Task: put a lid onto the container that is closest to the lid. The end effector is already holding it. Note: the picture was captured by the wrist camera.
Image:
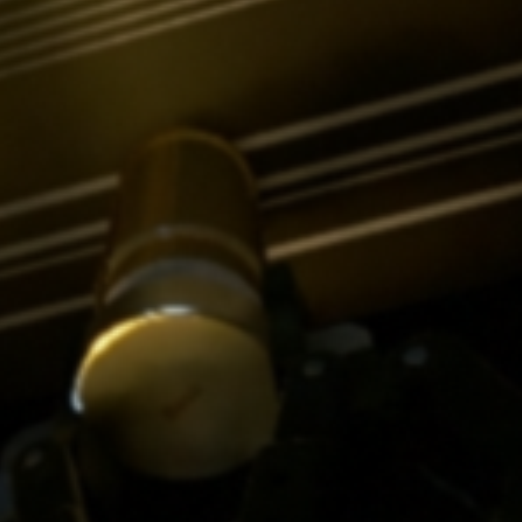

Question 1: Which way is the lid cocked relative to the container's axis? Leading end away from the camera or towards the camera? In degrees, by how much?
towards, 4°

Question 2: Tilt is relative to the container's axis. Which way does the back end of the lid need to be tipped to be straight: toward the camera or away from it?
The back end needs to be tipped toward the camera.

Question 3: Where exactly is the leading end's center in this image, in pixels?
[182, 361]

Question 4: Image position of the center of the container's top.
[184, 309]

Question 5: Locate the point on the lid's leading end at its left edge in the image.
[80, 358]

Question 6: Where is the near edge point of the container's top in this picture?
[186, 229]

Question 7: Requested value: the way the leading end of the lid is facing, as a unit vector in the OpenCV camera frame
[0.00, -0.47, 0.88]

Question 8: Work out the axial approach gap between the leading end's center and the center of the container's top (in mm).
23.2 mm

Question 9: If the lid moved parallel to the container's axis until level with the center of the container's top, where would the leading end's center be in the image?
[184, 307]

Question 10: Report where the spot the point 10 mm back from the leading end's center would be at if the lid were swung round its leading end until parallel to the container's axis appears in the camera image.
[182, 388]

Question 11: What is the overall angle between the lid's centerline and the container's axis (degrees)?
4°
